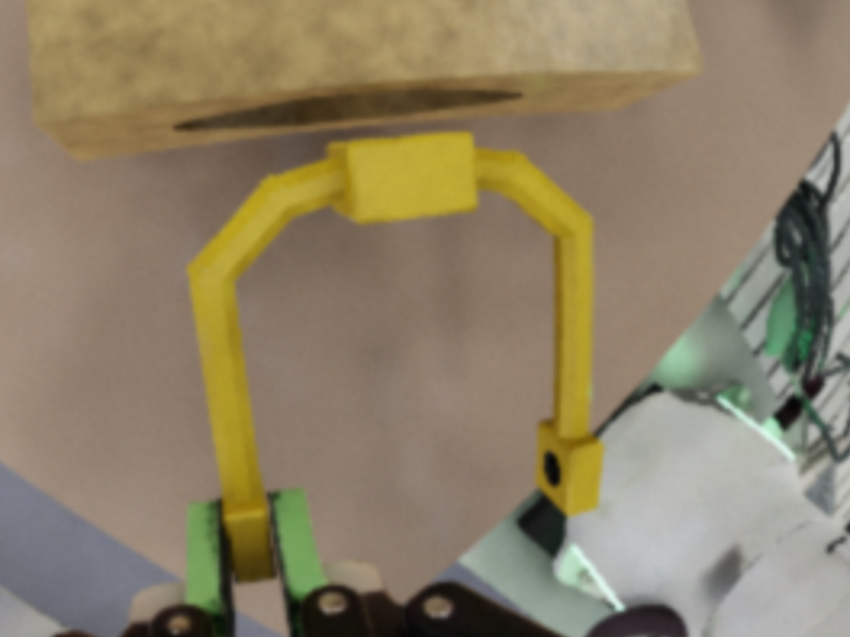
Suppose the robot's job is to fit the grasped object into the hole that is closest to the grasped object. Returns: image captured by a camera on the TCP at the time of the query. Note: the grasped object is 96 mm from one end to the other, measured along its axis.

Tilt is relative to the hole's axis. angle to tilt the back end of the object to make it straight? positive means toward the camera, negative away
+11°
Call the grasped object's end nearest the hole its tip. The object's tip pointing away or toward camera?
toward
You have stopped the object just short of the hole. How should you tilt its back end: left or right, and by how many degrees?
Right, 3°
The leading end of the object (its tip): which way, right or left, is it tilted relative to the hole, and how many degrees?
Right, 3°
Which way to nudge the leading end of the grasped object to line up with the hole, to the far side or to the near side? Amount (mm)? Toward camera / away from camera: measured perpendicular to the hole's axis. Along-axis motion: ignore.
Hard to tell from this view: somewhere between 1.0 mm to the far side and 15.0 mm to the far side. A closer look or another angle would help.
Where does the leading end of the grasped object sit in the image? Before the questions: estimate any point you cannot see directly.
(395, 137)
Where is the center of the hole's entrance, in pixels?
(357, 107)
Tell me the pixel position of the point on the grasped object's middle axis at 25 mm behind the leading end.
(406, 253)
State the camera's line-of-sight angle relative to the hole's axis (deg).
76
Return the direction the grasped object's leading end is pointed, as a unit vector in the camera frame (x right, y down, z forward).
[-0.12, -0.97, -0.22]
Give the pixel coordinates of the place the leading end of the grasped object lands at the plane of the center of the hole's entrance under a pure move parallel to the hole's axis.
(387, 89)
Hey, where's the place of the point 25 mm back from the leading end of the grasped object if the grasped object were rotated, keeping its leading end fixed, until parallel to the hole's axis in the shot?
(412, 254)
